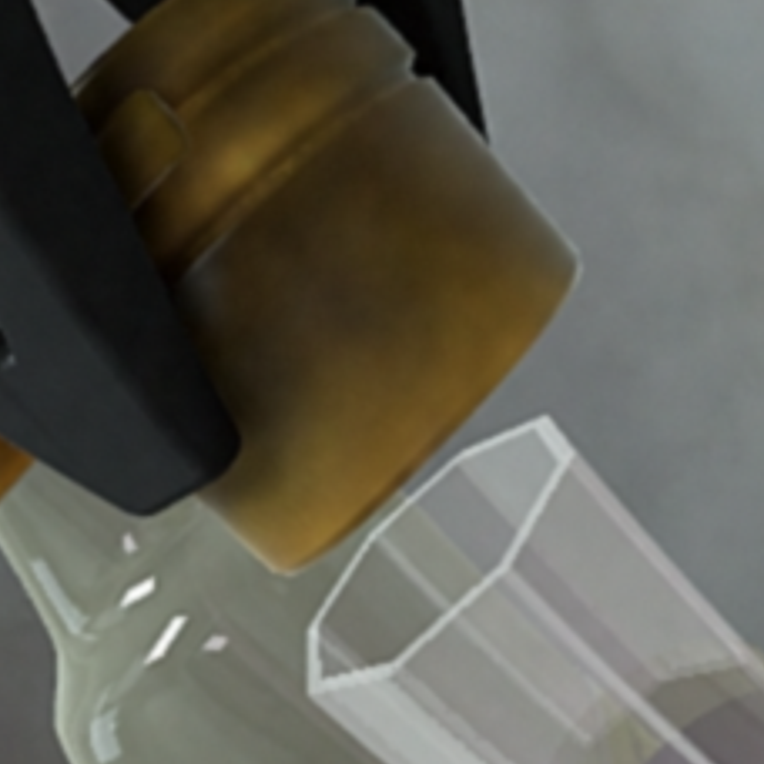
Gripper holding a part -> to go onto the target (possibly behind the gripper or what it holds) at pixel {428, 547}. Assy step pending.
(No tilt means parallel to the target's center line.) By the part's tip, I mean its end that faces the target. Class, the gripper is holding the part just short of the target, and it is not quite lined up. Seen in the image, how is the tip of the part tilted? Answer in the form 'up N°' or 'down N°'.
up 3.5°

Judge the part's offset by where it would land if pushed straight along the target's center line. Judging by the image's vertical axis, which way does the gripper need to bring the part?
Down

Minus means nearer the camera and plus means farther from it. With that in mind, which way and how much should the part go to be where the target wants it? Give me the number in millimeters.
-4.3 mm

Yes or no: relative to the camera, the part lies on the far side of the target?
Yes

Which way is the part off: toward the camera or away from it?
Away from the camera, 4.3 mm.

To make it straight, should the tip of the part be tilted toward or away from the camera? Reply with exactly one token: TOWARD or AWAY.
AWAY

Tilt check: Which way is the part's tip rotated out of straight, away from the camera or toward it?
The tip is rotated 5.3° toward the camera.
